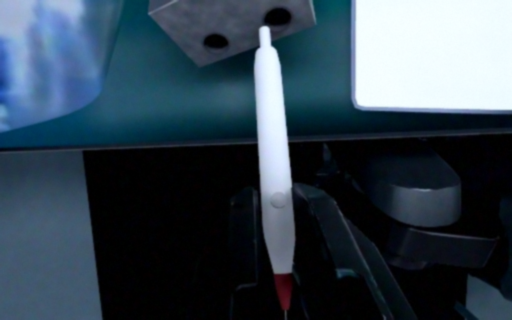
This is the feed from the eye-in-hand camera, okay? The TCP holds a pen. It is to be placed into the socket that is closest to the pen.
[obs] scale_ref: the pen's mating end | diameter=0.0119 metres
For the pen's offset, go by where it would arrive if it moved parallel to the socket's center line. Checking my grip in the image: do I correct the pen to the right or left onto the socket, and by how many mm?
Right, 6.9 mm

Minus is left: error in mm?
-6.9 mm

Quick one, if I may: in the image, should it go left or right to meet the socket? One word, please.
right

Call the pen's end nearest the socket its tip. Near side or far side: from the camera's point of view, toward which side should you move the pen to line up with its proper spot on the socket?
Far side

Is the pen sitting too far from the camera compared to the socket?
No

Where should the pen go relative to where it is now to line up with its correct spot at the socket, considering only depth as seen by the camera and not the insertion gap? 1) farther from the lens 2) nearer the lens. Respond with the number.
1
